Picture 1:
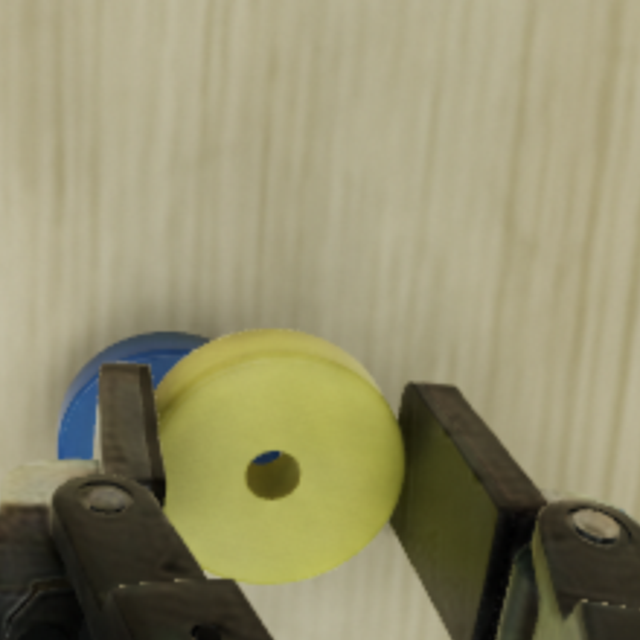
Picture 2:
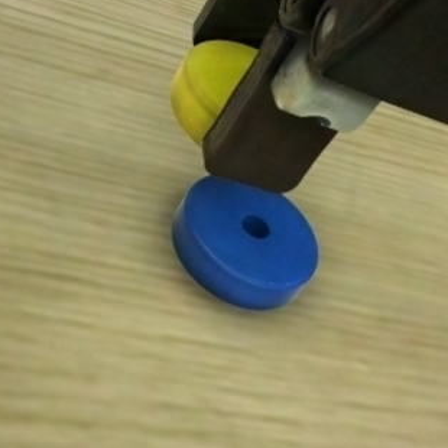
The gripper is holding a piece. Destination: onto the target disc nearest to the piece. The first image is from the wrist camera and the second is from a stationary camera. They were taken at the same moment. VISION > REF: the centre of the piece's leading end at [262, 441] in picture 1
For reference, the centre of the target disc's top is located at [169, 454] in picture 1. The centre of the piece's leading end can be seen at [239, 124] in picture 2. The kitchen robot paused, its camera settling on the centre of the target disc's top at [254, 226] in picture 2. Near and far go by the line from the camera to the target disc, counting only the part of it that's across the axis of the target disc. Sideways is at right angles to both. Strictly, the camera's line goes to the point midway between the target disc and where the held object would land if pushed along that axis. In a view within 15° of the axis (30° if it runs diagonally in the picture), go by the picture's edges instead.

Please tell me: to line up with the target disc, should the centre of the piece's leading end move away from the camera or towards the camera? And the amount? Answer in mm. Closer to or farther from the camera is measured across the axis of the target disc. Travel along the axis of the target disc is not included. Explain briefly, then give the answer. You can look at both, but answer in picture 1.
Picture 1: leading end at [262, 441], target disc at [169, 454]
Picture 2: leading end at [239, 124], target disc at [254, 226]
Let g be the gap along the axis, d the offset away from picture 1's camera, and s the offset to the right in picture 1
s ≈ 14.5 mm
In picture 1 it looks 0.2 mm out along the axis: 0.46 g + 0.89 d - 0.07 s = 0.2
In picture 2 it looks 17.6 mm out along the axis: 0.78 g + 0.46 d + 0.41 s = 17.6
Solving: g = 20.3 mm, d = -9.1 mm
Final answer: 9.1 mm away
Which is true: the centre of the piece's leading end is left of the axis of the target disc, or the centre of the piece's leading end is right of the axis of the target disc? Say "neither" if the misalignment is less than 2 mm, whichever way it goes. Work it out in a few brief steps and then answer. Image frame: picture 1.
Leading end at [262, 441], target disc at [169, 454]
Gap along the axis ≈ 20.0 mm
Pushed straight on, it lands at [243, 386]
Its miss has a component of 88.4 px right
Scale that way ≈ 6.09 px/mm
Offset = 88.4 / 6.09 = 14.5 mm
Final answer: right
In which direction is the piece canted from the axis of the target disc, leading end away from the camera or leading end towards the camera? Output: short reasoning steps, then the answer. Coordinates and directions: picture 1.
If it were straight, the piece would be seen about 28° from end-on
It's seen about 29° from end-on
Its rear end leans 29 - 28 = 1° away from the camera, so its leading end points towards the camera
Final answer: towards
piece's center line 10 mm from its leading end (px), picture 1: [273, 475]
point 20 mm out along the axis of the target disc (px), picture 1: [179, 514]
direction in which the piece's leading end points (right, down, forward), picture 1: [0.01, -0.34, 0.94]
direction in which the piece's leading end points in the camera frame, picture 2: [-0.46, 0.64, 0.62]
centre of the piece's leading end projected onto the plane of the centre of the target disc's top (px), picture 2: [204, 181]
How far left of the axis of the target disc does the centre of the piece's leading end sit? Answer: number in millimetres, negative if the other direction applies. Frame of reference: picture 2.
+16.6
